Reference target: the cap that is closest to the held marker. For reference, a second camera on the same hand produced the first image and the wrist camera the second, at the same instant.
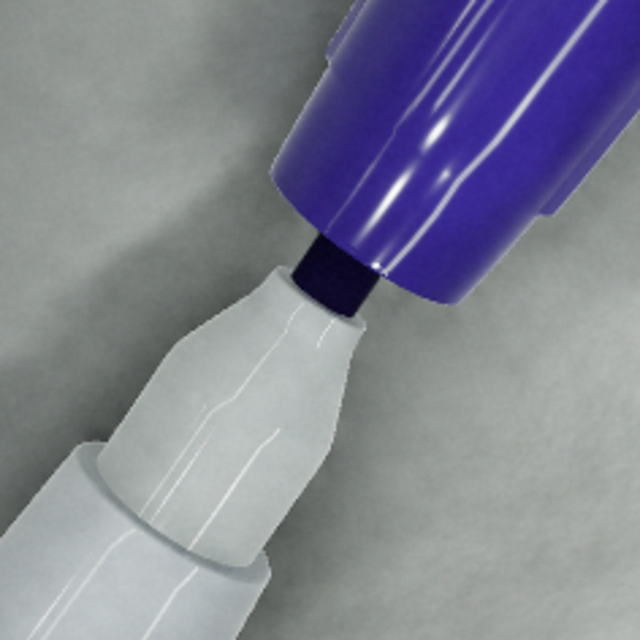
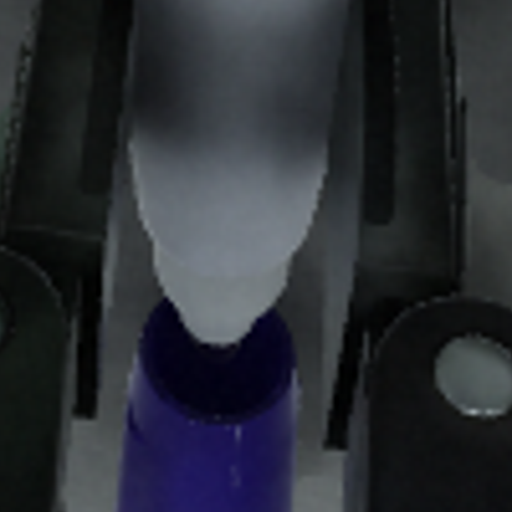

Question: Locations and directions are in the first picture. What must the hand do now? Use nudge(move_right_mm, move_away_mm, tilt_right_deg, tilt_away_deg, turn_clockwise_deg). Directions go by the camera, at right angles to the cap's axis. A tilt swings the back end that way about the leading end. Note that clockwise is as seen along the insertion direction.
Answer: nudge(0.2, 0.0, -1, 2, 0)

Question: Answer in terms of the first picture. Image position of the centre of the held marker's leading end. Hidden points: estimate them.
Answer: [361, 236]

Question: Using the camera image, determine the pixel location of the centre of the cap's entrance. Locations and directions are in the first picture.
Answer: [365, 235]

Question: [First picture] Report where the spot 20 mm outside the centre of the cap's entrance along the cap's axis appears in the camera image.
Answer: [185, 485]

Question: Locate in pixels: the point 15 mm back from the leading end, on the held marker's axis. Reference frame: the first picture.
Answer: [228, 429]

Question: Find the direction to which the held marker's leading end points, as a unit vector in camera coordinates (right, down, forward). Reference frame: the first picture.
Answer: [0.53, -0.79, -0.32]

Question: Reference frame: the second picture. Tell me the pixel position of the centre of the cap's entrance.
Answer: [217, 350]

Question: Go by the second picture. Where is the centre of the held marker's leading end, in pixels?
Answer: [219, 349]

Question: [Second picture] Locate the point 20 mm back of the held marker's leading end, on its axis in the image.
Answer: [228, 221]

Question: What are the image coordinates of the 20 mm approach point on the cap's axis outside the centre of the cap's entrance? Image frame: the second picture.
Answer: [229, 216]

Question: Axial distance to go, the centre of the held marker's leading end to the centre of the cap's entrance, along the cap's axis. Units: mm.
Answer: 0 mm

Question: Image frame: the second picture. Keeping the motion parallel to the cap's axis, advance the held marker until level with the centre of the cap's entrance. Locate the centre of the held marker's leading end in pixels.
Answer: [219, 350]

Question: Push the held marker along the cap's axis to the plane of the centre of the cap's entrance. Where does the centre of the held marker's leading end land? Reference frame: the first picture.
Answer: [362, 234]

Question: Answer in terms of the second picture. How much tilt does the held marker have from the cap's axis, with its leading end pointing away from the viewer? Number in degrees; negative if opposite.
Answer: 2.0

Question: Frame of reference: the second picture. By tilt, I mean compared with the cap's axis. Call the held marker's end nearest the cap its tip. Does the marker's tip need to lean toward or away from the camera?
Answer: It needs to lean toward the camera.
